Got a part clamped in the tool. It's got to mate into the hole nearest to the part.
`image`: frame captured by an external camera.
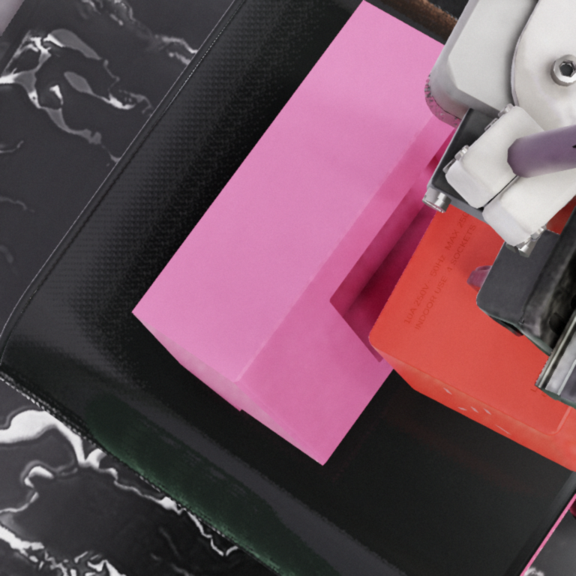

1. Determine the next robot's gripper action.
Tilt the part's tail end 6° down in the image and 5° toward the camera, pivoting on its leading end. Roll it 3° clockwise, as seen from its tail end. Move the part 3 mm up in the image and 2 mm toward the camera. Then slide it straight in.

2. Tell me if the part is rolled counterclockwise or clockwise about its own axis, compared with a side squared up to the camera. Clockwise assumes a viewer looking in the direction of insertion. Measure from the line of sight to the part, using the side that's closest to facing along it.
Clockwise

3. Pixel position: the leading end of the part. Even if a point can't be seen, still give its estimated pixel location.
[434, 275]

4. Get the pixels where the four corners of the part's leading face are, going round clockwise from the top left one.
[464, 157], [497, 217], [407, 383], [364, 339]

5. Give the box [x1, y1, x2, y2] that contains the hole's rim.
[328, 126, 494, 363]

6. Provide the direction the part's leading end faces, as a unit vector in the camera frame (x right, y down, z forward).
[-0.83, -0.42, 0.35]

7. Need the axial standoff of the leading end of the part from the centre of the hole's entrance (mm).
9 mm

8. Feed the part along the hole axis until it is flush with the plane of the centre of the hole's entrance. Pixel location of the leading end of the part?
[411, 261]

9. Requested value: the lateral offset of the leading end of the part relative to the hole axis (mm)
4 mm
